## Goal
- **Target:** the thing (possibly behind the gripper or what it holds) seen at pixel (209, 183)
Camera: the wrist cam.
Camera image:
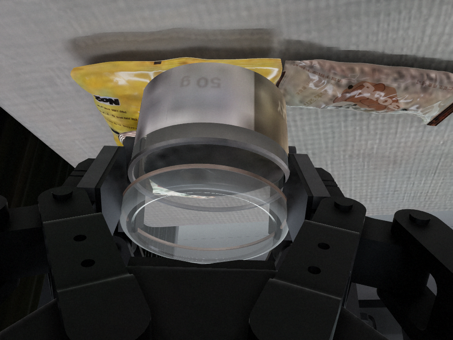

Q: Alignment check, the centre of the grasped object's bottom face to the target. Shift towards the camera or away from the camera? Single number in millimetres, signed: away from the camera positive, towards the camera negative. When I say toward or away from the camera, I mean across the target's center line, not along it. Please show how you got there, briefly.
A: Leading end at x=205, y=212, target at x=209, y=183
Gap along the axis ≈ 7.1 mm
Pushed straight on, it lands at x=206, y=195
Its miss has a component of 11.6 px away from the camera
Scale that way ≈ 1.1 px/mm
Offset = 11.6 / 1.1 = 10.5 mm
Final answer: -10.5

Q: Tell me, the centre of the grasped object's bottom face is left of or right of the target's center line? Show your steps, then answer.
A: Leading end at x=205, y=212, target at x=209, y=183
Gap along the axis ≈ 7.1 mm
Pushed straight on, it lands at x=206, y=195
Its miss has a component of 2.9 px left
Scale that way ≈ 2.68 px/mm
Offset = 2.9 / 2.68 = 1.1 mm
Final answer: left

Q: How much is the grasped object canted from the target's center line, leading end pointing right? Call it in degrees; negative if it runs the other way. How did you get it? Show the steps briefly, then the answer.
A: Leading end at x=205, y=212
10 mm back along its center line: x=204, y=236
If it were straight, that would be at x=204, y=238
The difference has a component of 0.2 px left
At about 2.74 px/mm, that's 0.2 / 2.74 = 0.1 mm
Its tail end leans asin(0.1 / 10) = 1° that way, so its leading end points right
Final answer: +1

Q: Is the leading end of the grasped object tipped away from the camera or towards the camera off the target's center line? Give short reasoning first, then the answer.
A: Leading end at x=205, y=212
10 mm back along its center line: x=204, y=236
If it were straight, that would be at x=204, y=238
The difference has a component of 1.3 px towards the camera
At about 0.86 px/mm, that's 1.3 / 0.86 = 1.5 mm
Its tail end leans asin(1.5 / 10) = 9° that way, so its leading end points away from the camera
Final answer: away

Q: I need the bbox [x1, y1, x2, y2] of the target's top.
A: [127, 142, 291, 213]

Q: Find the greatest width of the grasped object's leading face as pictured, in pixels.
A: 170 px

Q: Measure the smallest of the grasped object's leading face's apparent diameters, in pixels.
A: 85 px

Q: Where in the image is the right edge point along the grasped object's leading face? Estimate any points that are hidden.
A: x=288, y=216

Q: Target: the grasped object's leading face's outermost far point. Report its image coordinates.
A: x=204, y=248

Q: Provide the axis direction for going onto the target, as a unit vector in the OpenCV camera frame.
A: [0.02, -0.89, 0.45]

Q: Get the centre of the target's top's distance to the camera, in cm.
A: 15.9 cm

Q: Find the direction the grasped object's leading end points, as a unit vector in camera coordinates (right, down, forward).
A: [0.02, -0.82, 0.58]
